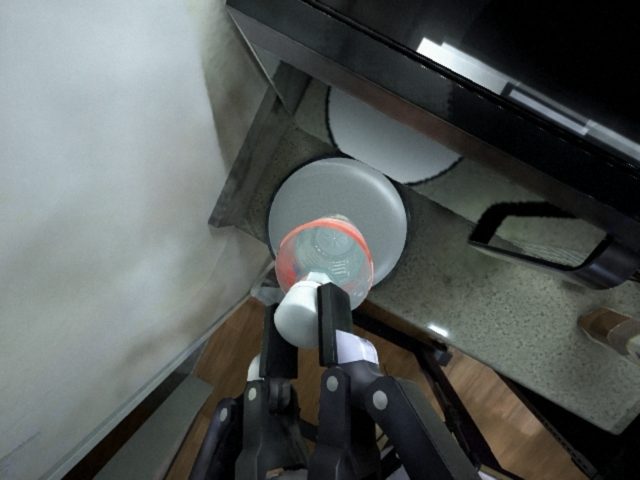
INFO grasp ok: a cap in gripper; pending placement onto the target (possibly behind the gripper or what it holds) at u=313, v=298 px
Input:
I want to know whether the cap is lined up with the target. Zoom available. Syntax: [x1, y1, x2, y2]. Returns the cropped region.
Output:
[260, 250, 360, 350]
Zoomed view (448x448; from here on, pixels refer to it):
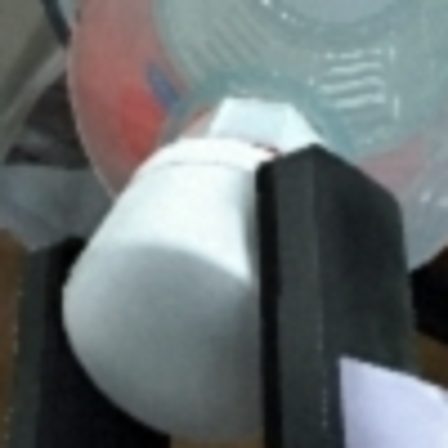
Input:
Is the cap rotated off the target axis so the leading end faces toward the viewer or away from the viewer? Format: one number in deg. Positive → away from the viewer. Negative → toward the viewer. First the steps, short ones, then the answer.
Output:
Leading end at (233, 239)
20 mm back along its center line: (175, 346)
If it were straight, that would be at (210, 310)
The difference has a component of 50.3 px away from the viewer
At about 8.18 px/mm, that's 50.3 / 8.18 = 6.1 mm
Its back end leans asin(6.1 / 20) = 18° that way, so its leading end points toward the viewer
Answer: -18
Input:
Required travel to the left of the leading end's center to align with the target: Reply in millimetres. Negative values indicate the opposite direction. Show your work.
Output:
Leading end at (233, 239), target at (239, 216)
Gap along the axis ≈ 8.7 mm
Pushed straight on, it lands at (241, 214)
Its miss has a component of 2.1 px to the right
Scale that way ≈ 7.18 px/mm
Offset = 2.1 / 7.18 = 0.3 mm
Answer: +0.3
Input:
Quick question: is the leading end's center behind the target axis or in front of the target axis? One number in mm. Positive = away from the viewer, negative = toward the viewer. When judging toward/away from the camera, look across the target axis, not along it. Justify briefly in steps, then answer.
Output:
Leading end at (233, 239), target at (239, 216)
Gap along the axis ≈ 8.7 mm
Pushed straight on, it lands at (241, 214)
Its miss has a component of 2.4 px toward the viewer
Scale that way ≈ 6.81 px/mm
Offset = 2.4 / 6.81 = 0.4 mm
Answer: -0.4
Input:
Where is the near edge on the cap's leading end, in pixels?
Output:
(259, 146)
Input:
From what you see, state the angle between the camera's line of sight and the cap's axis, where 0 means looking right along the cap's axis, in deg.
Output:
43
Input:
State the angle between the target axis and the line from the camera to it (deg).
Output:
23
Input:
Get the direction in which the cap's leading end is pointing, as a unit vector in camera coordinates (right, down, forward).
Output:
[0.30, -0.38, 0.87]
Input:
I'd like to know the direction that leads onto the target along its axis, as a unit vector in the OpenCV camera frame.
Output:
[0.10, -0.13, 0.99]
